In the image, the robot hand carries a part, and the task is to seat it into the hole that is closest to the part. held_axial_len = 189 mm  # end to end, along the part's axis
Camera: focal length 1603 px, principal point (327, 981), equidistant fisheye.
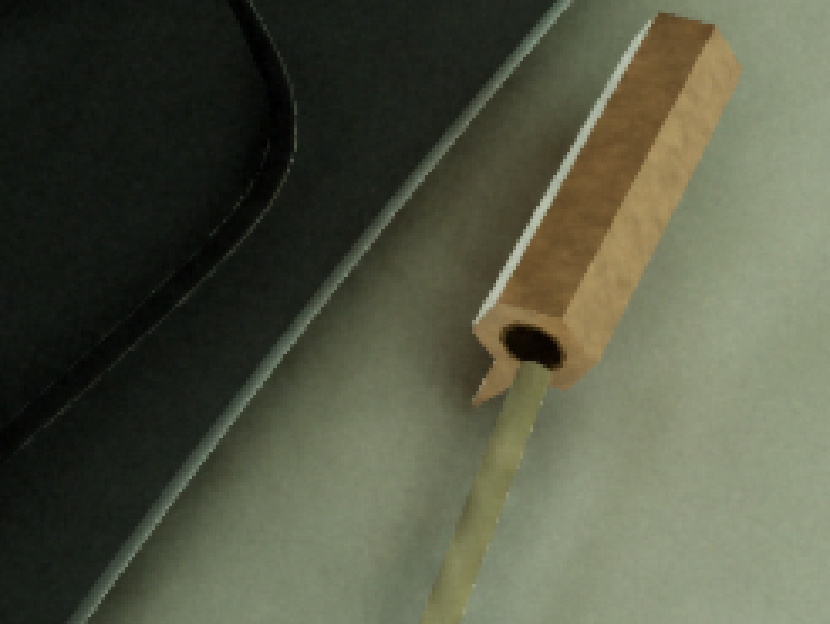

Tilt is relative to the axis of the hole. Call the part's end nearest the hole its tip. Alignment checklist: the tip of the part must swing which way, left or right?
right
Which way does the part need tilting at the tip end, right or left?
Right
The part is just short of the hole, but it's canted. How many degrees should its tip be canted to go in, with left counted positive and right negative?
-5.5°
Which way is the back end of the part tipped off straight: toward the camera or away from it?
The back end is tipped away from the camera.
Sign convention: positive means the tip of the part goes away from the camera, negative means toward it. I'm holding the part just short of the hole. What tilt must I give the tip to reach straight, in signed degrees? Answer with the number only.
4.6
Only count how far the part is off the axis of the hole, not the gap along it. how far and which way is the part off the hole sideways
1.6 mm right
